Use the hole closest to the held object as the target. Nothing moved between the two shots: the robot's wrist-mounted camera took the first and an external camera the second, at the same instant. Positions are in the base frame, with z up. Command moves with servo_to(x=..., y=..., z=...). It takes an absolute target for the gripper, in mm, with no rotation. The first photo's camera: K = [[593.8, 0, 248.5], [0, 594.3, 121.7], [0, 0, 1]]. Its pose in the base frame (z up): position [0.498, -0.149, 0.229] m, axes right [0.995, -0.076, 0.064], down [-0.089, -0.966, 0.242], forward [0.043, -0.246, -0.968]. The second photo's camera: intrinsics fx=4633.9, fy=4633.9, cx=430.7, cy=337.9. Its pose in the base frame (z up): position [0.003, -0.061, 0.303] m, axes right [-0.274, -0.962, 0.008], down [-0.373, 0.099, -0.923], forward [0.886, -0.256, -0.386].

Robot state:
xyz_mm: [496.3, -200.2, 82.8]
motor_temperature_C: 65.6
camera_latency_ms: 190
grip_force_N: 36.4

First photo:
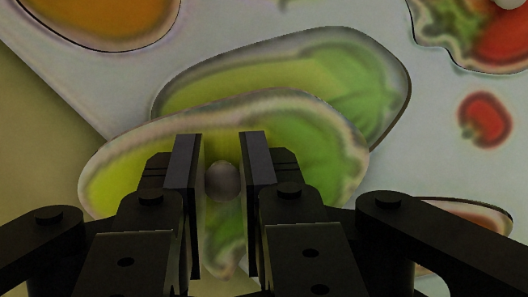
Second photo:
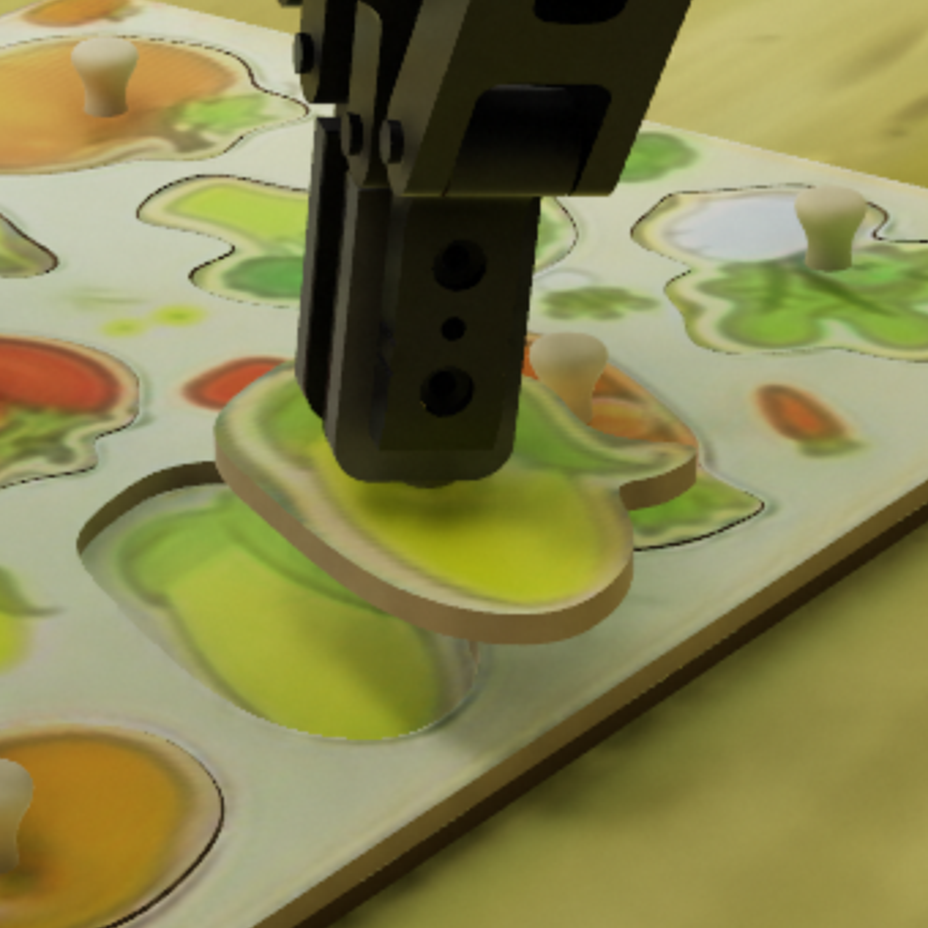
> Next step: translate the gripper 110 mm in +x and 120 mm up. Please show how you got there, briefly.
Now at [496.3, -200.2, 82.8]
Move by [110.0, 0.0, 120.0]
x: 496.3 + 110.0 = 606.3
y: -200.2 + 0.0 = -200.2
z: 82.8 + 120.0 = 202.8
=> servo_to(x=606.3, y=-200.2, z=202.8)
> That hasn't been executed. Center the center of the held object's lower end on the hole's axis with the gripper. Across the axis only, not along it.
servo_to(x=516.2, y=-186.8, z=82.8)
